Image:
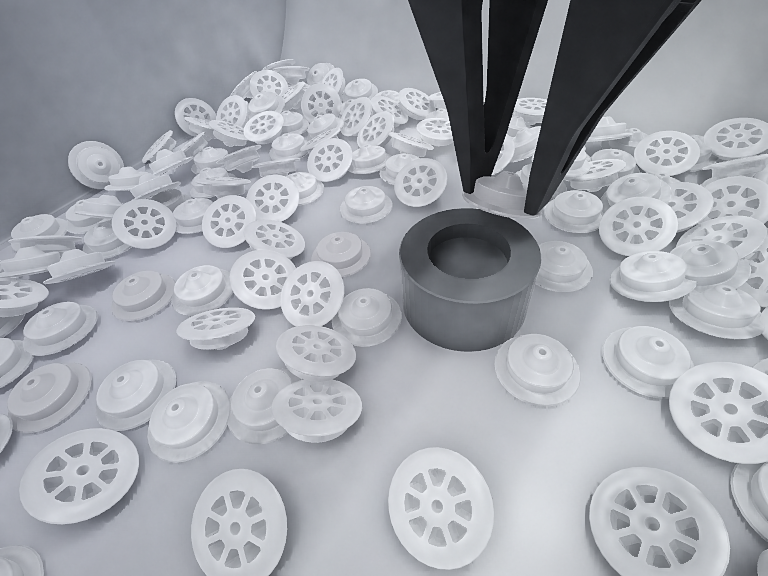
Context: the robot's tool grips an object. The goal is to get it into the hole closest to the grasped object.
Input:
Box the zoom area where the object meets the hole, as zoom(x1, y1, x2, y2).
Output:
zoom(370, 90, 640, 360)
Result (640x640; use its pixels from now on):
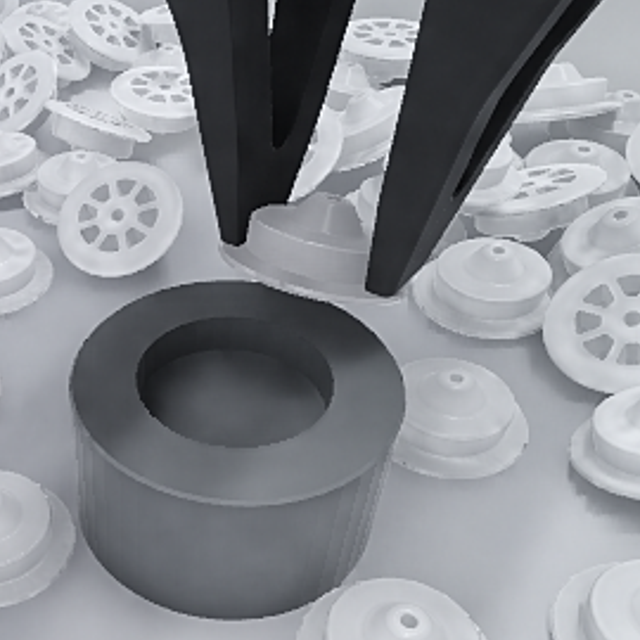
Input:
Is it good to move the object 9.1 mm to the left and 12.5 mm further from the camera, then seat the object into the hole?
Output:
Not yet. That move goes the wrong way. Swing the object's upper end 9° to the left and 20° nearer to the camera, pivoting on its lower end. Move the object 9.1 mm to the left and 12.5 mm nearer to the camera. Then slide it straight in.
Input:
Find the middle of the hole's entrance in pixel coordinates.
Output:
[233, 377]
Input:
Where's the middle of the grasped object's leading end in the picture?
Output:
[309, 274]
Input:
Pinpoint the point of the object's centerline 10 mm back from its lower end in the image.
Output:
[330, 208]
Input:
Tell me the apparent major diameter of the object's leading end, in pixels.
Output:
195 px
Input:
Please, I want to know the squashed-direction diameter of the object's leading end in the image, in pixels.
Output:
52 px
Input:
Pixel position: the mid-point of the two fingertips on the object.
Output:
[317, 262]
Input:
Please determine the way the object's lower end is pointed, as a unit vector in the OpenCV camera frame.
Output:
[-0.16, 0.85, 0.50]
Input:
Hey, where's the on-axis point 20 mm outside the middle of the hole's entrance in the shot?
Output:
[244, 268]
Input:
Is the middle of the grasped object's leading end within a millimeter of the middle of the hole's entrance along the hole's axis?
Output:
no
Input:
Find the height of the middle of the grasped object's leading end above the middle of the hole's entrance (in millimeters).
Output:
10.8 mm
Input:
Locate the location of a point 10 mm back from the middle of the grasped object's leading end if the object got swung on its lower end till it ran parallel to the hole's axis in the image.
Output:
[318, 216]
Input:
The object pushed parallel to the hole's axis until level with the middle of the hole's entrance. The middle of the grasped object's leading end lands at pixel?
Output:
[300, 331]
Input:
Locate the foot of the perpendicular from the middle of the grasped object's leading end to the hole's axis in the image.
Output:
[238, 321]
